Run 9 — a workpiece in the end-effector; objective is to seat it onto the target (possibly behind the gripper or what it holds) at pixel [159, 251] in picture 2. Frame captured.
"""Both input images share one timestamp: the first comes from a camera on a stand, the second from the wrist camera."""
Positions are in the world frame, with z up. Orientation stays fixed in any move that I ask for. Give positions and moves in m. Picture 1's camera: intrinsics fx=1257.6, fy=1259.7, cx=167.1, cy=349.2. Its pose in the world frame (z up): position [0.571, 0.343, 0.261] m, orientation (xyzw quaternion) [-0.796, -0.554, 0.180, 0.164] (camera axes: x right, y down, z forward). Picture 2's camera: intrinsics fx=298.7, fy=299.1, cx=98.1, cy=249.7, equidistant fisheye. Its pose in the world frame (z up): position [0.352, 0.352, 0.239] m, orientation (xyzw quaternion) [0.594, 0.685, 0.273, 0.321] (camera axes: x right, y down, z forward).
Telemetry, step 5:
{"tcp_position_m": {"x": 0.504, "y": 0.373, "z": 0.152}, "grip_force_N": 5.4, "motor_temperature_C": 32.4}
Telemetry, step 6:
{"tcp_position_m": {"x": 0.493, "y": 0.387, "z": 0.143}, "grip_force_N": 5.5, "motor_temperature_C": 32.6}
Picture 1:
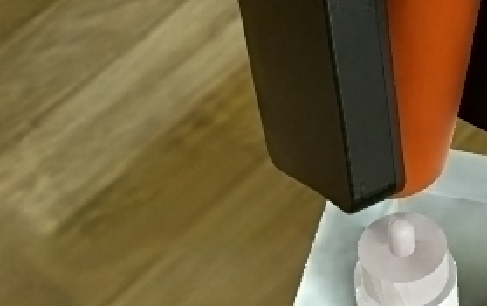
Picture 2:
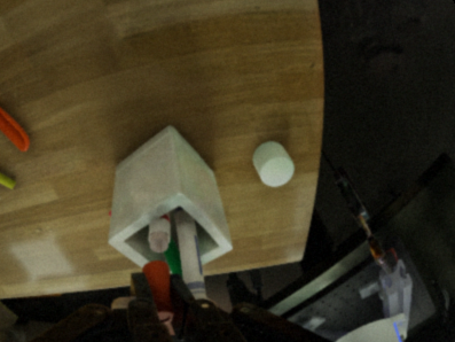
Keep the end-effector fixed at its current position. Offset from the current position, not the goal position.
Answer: {"x": 0.000, "y": 0.000, "z": 0.000}
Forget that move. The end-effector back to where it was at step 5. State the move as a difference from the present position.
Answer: {"x": 0.011, "y": -0.014, "z": 0.009}
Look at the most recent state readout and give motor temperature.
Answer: 32.6 C
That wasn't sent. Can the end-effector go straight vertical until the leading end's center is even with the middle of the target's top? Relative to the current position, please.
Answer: {"x": 0.000, "y": 0.000, "z": -0.016}
